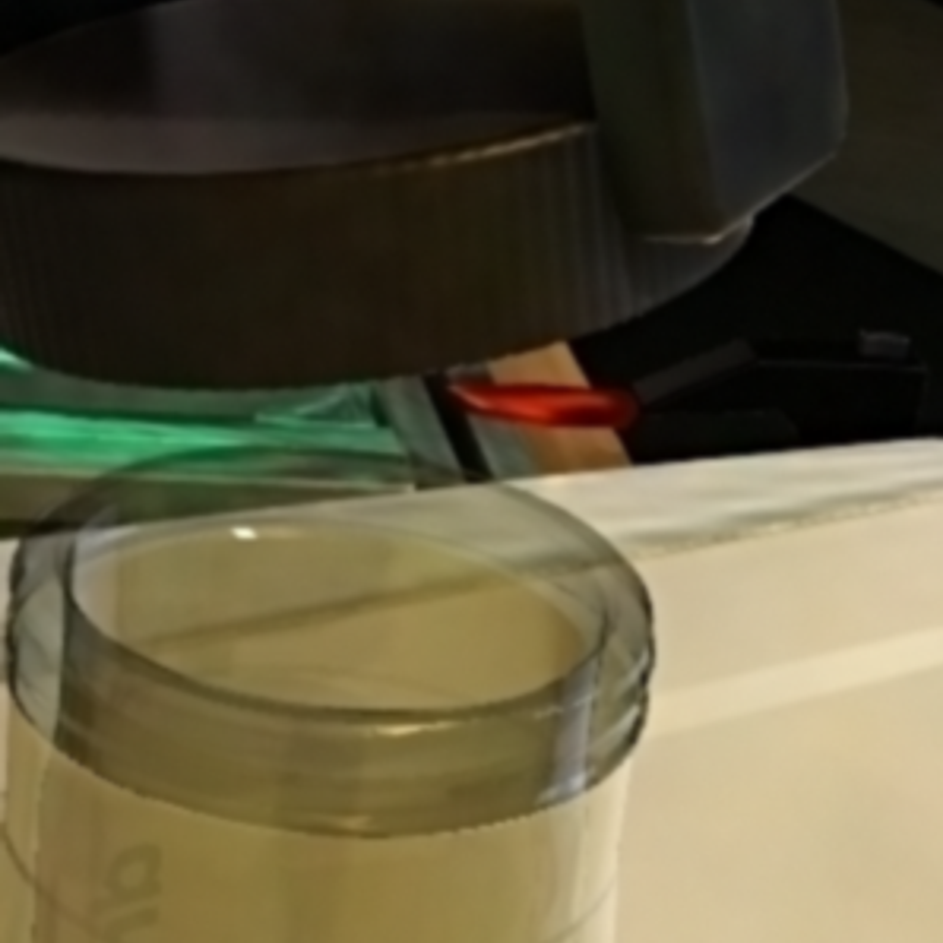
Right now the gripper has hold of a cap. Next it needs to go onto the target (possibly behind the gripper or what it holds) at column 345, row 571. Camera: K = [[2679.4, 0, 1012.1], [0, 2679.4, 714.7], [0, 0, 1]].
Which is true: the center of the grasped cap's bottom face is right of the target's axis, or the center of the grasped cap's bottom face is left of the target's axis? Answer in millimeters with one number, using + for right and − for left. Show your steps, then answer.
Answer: Bottom at [371, 250], target at [345, 571]
Gap along the axis ≈ 25.8 mm
Pushed straight on, it lands at [338, 591]
Its miss has a component of 5.7 px left
Scale that way ≈ 14.32 px/mm
Offset = 5.7 / 14.32 = 0.4 mm
So: -0.4

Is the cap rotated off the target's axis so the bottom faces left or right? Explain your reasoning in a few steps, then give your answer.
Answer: Bottom at [371, 250]
10 mm back along its center line: [345, 103]
If it were straight, that would be at [385, 106]
The difference has a component of 40.0 px left
At about 15.86 px/mm, that's 40.0 / 15.86 = 2.5 mm
Its top leans asin(2.5 / 10) = 14° that way, so its bottom points right
So: Right

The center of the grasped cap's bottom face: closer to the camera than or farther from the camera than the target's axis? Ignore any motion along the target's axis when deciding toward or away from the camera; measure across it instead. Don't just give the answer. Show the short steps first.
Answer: Bottom at [371, 250], target at [345, 571]
Gap along the axis ≈ 25.8 mm
Pushed straight on, it lands at [338, 591]
Its miss has a component of 20.8 px closer to the camera
Scale that way ≈ 6.31 px/mm
Offset = 20.8 / 6.31 = 3.3 mm
So: Closer
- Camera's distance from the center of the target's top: 20.1 cm
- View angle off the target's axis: 63 deg
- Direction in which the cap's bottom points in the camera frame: [0.05, 0.88, 0.48]
